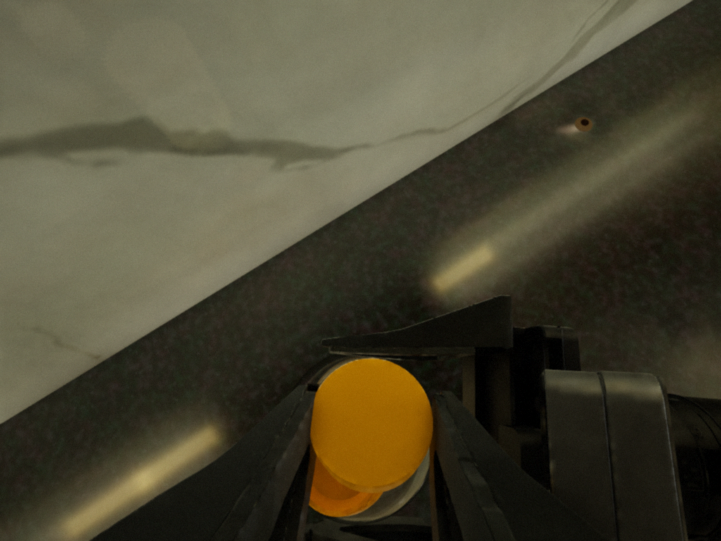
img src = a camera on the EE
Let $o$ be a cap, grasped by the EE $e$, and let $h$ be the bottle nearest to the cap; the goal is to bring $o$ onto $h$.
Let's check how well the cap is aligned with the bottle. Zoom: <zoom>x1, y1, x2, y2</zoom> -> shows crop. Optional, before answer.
<zoom>200, 221, 520, 541</zoom>
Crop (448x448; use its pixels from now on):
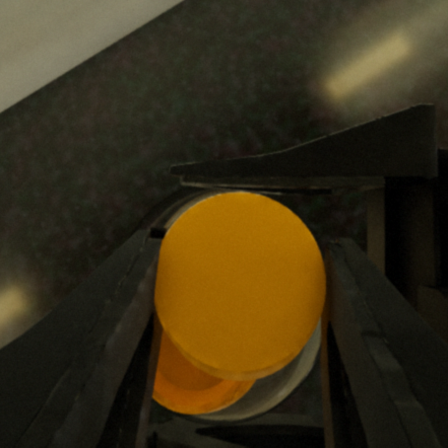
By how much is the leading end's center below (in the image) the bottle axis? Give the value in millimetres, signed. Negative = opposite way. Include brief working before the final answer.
Leading end at (239, 289), bottle at (191, 345)
Gap along the axis ≈ 14.5 mm
Pushed straight on, it lands at (241, 281)
Its miss has a component of 64.5 px toward the top of the picture
Scale that way ≈ 5.27 px/mm
Offset = 64.5 / 5.27 = 12.2 mm
Answer: -12.2
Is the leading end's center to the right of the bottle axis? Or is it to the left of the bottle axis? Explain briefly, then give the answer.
Leading end at (239, 289), bottle at (191, 345)
Gap along the axis ≈ 14.5 mm
Pushed straight on, it lands at (241, 281)
Its miss has a component of 49.8 px to the right
Scale that way ≈ 4.81 px/mm
Offset = 49.8 / 4.81 = 10.4 mm
Answer: Right
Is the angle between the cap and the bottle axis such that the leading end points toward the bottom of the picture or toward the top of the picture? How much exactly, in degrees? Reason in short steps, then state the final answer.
Leading end at (239, 289)
10 mm back along its center line: (238, 277)
If it were straight, that would be at (236, 296)
The difference has a component of 18.1 px toward the top of the picture
At about 6.46 px/mm, that's 18.1 / 6.46 = 2.8 mm
Its back end leans asin(2.8 / 10) = 16° that way, so its leading end points toward the bottom of the picture
Answer: Down, 16 degrees
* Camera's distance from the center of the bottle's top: 12.3 cm
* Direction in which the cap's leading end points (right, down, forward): [0.03, 0.54, 0.84]
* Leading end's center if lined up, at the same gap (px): (181, 362)
